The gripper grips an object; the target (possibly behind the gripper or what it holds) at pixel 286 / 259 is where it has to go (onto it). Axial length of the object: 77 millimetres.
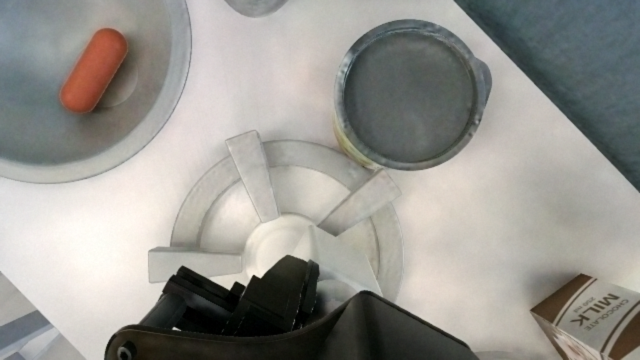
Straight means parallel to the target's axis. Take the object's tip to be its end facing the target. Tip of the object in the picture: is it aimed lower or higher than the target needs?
higher
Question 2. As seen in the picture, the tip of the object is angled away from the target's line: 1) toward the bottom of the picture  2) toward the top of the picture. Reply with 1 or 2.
2
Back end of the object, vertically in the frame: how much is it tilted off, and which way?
4°, down
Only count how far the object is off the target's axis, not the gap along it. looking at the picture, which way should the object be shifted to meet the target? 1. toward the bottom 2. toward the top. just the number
2
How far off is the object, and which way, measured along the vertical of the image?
1.1 mm toward the bottom
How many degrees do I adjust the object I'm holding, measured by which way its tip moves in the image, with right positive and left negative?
2°
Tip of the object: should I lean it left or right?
Right.
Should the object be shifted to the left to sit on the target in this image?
Yes
